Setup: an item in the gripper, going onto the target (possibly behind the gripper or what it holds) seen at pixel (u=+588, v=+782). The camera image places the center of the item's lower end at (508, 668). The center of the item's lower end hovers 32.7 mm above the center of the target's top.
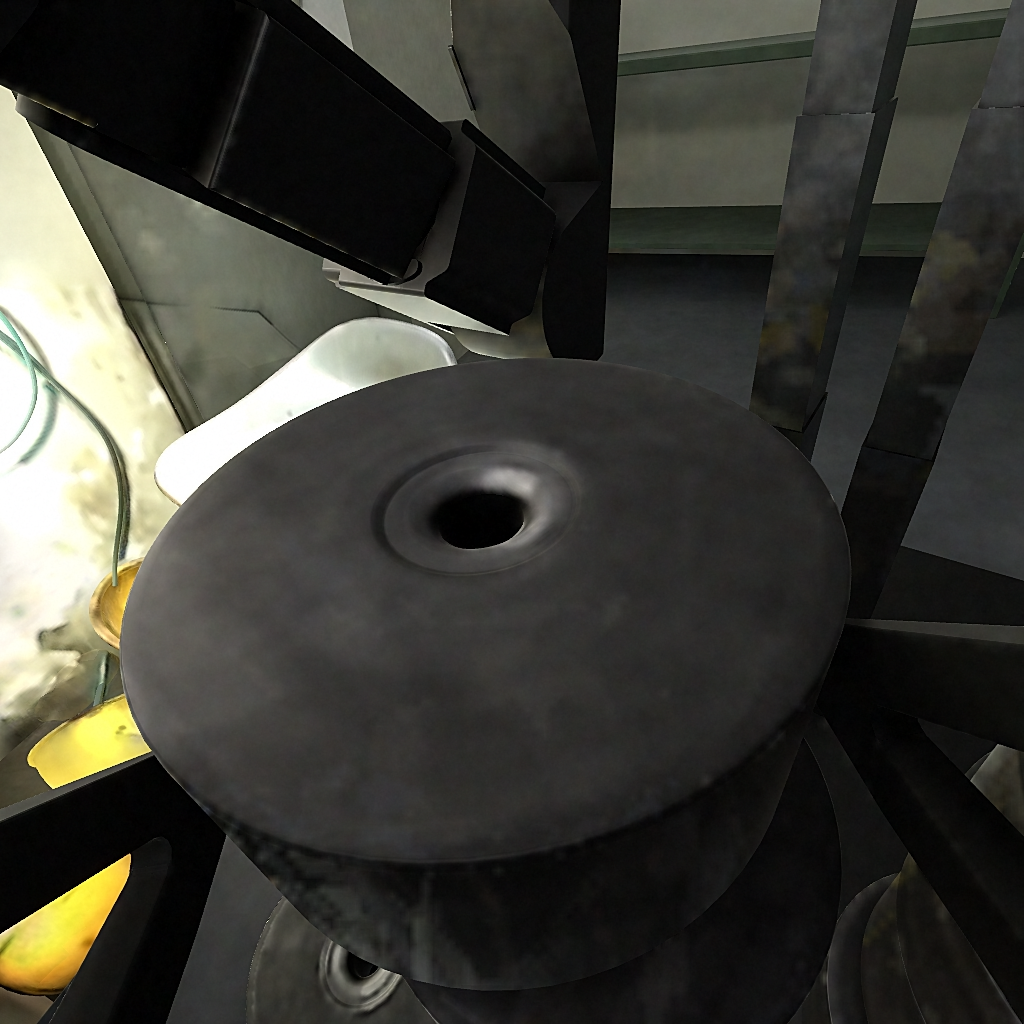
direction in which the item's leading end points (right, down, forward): [0.11, 0.77, 0.62]
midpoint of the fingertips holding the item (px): (511, 716)
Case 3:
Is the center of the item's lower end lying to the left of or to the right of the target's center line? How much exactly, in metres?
0.0134 m left
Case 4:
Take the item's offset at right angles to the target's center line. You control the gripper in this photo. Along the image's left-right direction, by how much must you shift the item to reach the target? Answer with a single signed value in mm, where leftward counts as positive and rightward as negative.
-13.4 mm
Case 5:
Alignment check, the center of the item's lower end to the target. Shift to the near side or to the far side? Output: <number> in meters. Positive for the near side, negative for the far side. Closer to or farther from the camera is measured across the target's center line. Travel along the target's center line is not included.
+0.0070
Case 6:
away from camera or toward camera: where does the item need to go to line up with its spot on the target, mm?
toward camera, 7.0 mm
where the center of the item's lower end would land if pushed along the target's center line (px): (524, 758)
